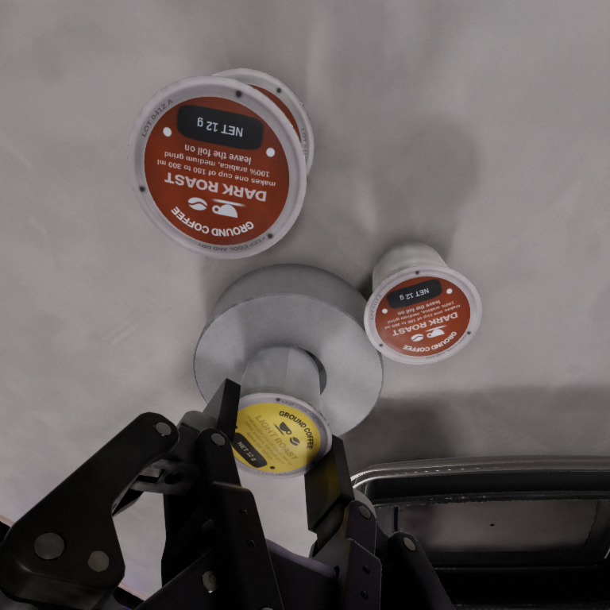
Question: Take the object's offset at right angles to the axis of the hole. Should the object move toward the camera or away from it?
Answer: away
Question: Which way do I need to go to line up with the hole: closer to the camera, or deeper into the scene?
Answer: Deeper into the scene.
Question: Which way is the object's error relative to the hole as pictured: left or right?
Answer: Left
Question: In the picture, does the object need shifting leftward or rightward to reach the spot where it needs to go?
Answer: It needs shifting rightward.
